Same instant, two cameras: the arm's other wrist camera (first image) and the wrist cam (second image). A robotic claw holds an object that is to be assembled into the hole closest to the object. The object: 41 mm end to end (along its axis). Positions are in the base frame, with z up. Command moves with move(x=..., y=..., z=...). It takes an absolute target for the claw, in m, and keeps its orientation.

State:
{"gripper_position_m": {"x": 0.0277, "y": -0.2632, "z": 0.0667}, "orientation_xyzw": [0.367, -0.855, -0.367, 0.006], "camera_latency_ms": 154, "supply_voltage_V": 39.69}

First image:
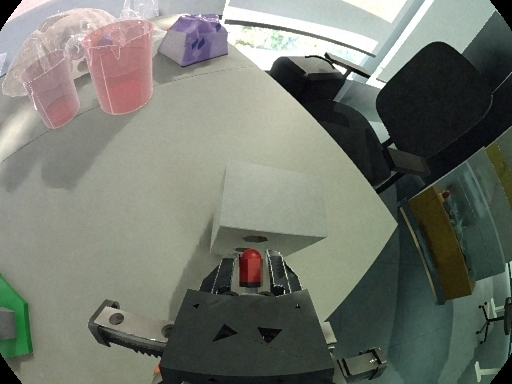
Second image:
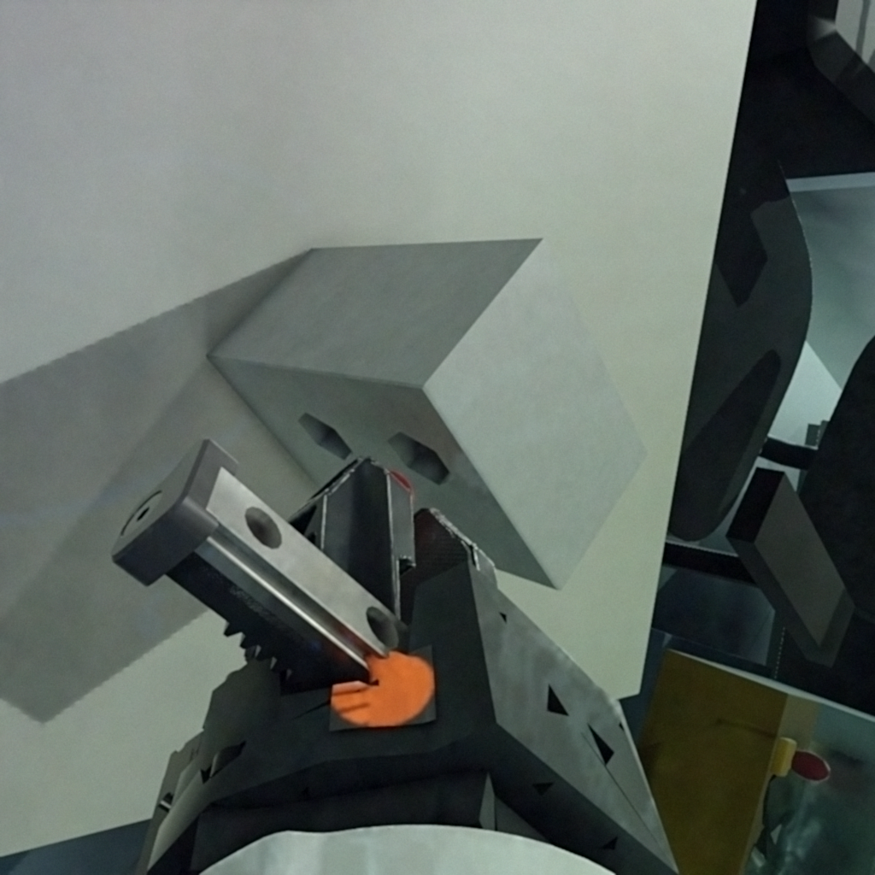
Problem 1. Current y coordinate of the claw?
-0.2632
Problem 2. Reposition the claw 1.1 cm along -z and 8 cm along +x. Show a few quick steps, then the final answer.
Now at {"x": 0.0277, "y": -0.2632, "z": 0.0667}
Move by {"x": 0.0800, "y": 0.0000, "z": -0.0110}
x: 0.0277 + 0.0800 = 0.1077
y: -0.2632 + 0.0000 = -0.2632
z: 0.0667 - 0.0110 = 0.0557
Answer: move(x=0.1077, y=-0.2632, z=0.0557)
